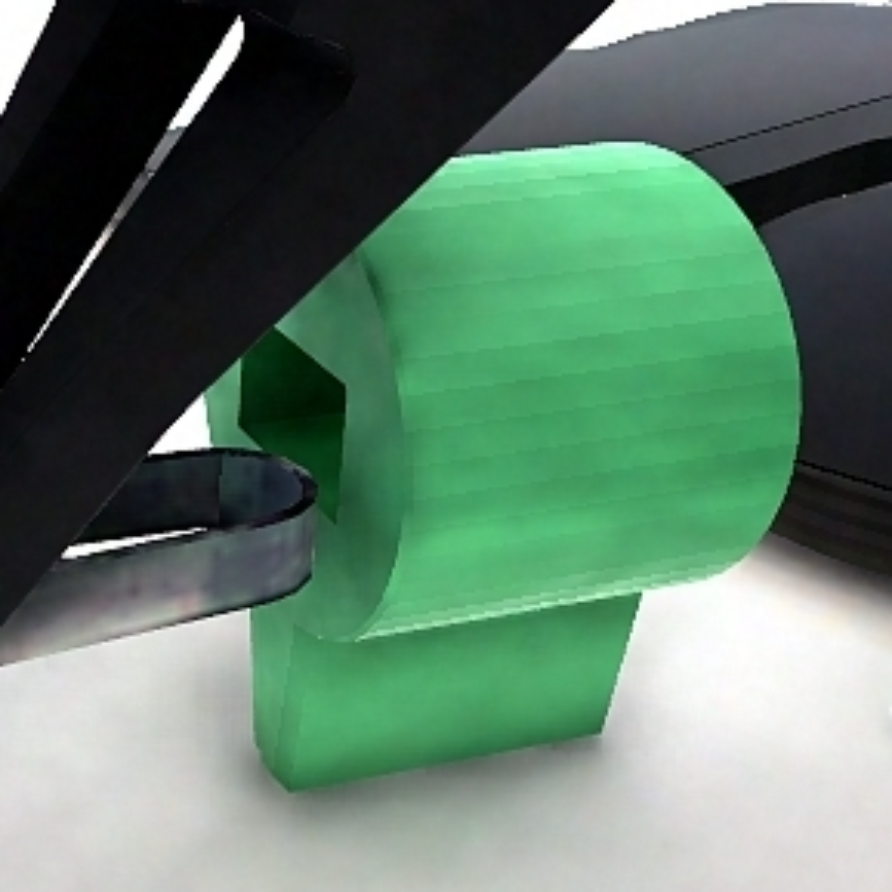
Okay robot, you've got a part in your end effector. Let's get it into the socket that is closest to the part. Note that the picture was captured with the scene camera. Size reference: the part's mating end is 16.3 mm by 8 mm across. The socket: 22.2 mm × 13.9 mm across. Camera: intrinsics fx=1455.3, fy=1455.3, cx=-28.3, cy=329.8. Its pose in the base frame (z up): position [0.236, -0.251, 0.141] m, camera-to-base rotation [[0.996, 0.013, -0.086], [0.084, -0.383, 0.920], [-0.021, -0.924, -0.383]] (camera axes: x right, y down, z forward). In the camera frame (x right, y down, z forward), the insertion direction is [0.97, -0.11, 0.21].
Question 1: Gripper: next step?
Move the part 9.7 mm toward the top of the picture and 6.1 mm away from the viewer. Then slide it straight in.
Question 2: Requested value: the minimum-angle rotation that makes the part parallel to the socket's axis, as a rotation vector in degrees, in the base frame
[0, 0, 0]
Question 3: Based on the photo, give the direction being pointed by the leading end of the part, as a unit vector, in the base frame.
[0.95, 0.32, 0.00]
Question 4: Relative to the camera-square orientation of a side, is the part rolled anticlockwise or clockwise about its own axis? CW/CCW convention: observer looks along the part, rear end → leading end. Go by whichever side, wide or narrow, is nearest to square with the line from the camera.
Clockwise
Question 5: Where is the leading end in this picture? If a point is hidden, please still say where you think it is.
[308, 510]
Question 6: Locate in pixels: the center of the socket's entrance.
[288, 408]
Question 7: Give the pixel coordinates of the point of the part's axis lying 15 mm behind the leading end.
[153, 534]
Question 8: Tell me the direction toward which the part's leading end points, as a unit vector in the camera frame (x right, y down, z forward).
[0.97, -0.12, 0.21]
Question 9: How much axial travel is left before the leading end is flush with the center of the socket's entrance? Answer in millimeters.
2.4 mm
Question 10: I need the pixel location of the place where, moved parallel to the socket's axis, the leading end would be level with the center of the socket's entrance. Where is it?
[332, 506]
